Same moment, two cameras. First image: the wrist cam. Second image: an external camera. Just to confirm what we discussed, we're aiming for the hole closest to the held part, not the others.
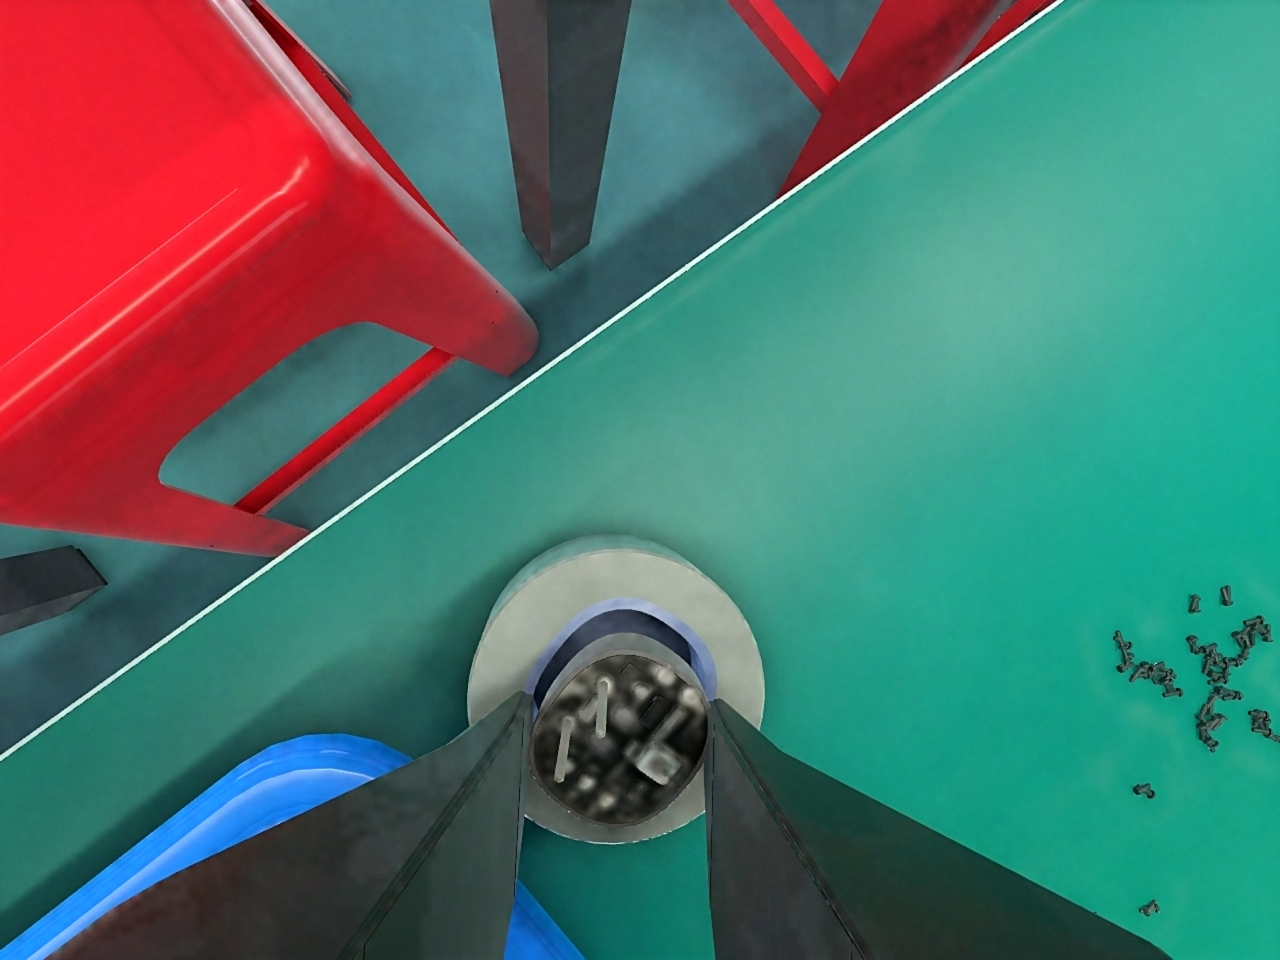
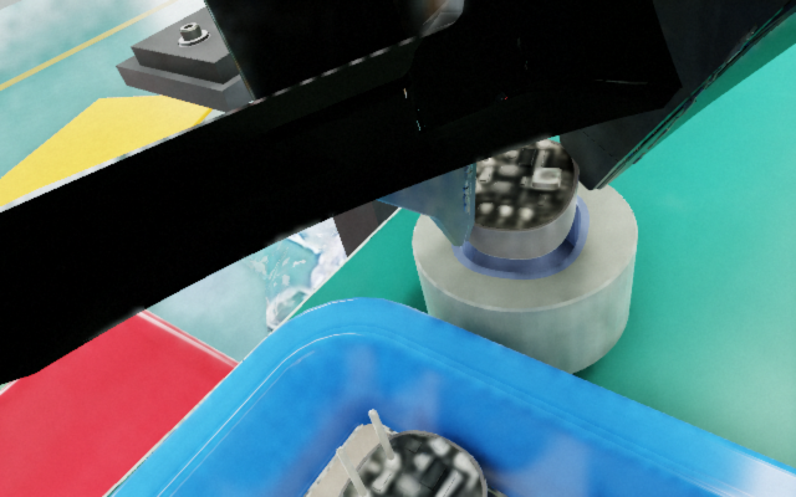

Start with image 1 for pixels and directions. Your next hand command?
Tilt the held part's back end 6 degrees right and 5 degrees towards the camera, pivoting on its leading end. Shift the held part 0.6 mm towards the camera. Then guide it straight in.
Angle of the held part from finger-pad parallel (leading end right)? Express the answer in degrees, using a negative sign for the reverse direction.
0
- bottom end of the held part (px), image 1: (621, 710)
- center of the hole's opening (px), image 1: (619, 698)
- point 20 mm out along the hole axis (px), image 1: (631, 742)
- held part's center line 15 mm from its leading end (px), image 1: (620, 756)
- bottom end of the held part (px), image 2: (519, 214)
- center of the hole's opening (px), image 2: (519, 226)
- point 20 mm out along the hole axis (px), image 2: (514, 152)
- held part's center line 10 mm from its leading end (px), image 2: (515, 182)
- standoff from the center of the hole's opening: 4.1 mm
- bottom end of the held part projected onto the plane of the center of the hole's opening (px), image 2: (520, 228)
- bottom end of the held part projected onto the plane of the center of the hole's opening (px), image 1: (618, 702)
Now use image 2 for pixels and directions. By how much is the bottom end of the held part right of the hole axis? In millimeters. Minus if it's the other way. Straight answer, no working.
0.2
